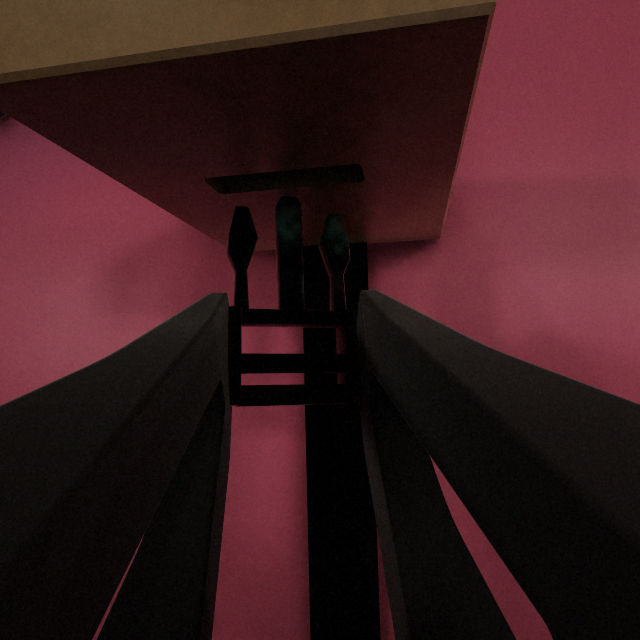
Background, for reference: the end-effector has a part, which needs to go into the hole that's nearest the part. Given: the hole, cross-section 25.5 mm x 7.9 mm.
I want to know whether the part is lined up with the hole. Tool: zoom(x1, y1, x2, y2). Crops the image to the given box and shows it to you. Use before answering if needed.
zoom(140, 130, 510, 500)
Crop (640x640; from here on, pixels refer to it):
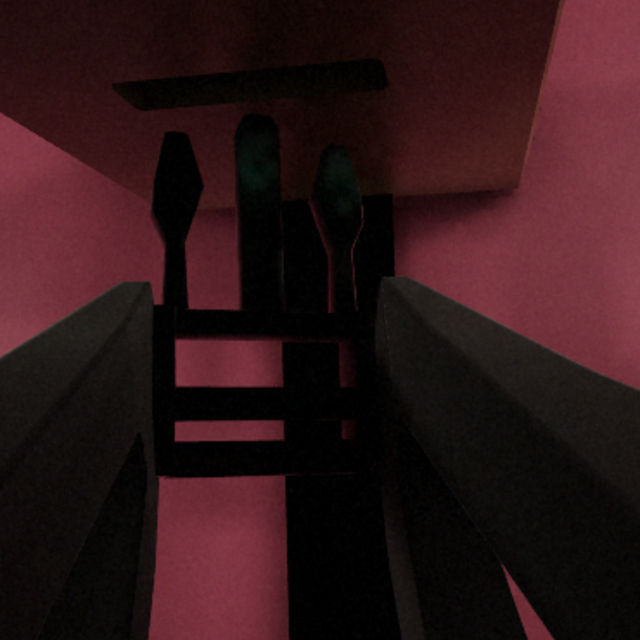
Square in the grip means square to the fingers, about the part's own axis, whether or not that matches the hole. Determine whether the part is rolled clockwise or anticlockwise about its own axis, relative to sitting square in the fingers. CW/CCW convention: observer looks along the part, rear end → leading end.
Clockwise
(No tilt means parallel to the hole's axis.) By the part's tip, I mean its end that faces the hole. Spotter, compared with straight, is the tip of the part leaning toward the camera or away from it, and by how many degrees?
Away from the camera, 7°
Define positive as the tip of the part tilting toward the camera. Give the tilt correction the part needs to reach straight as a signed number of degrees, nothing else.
7
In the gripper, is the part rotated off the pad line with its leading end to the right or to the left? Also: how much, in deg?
0 deg
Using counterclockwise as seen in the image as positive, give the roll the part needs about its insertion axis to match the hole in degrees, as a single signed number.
26
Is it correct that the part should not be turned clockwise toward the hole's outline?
Yes
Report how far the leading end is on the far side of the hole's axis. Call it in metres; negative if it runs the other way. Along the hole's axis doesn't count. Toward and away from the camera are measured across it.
0.0071
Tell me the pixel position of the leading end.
(256, 120)
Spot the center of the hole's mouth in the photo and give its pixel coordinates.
(251, 86)
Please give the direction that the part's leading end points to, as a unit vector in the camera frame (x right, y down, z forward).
[-0.04, -0.98, 0.20]
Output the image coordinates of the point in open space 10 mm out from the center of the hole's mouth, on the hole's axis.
(253, 190)
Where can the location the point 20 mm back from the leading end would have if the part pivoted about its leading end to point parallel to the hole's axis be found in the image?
(260, 315)
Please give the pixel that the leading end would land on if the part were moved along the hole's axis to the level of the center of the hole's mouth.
(256, 111)
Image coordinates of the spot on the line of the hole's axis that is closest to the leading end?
(251, 96)
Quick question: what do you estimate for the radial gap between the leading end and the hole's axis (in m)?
0.0071
